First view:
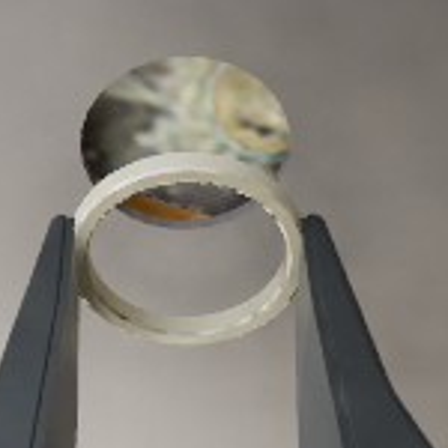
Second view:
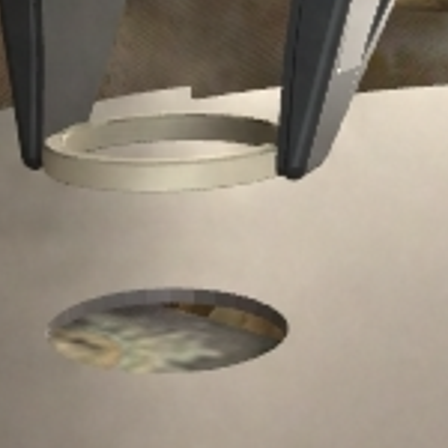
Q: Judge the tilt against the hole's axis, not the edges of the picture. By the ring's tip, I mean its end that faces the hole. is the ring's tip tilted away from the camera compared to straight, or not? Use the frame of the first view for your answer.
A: no
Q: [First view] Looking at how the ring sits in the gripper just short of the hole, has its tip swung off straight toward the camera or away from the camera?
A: Its tip has swung 2° toward the camera.
